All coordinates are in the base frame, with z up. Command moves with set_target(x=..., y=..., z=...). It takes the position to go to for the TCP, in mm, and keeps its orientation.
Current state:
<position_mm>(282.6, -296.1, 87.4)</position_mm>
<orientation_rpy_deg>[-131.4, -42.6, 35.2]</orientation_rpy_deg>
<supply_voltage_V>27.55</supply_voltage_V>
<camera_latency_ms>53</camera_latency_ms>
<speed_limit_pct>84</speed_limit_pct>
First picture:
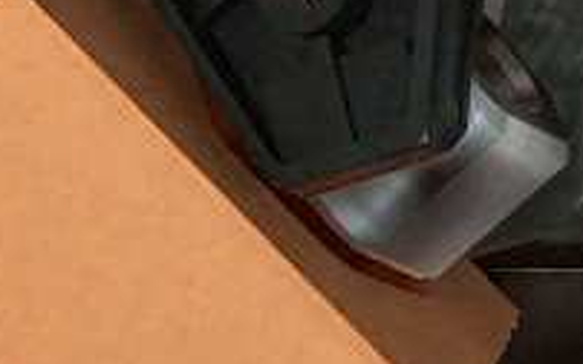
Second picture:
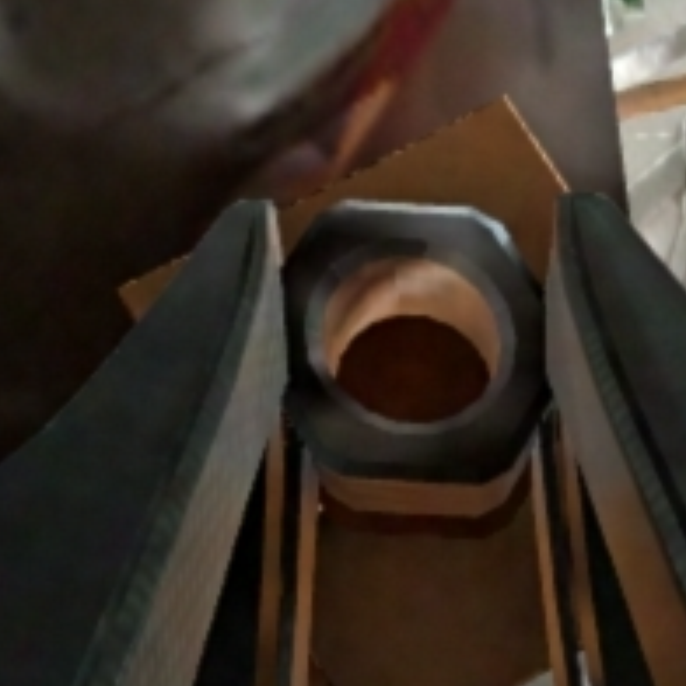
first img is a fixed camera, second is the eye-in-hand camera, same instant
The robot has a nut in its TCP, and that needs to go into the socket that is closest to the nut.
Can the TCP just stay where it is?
set_target(x=282.6, y=-296.1, z=87.4)
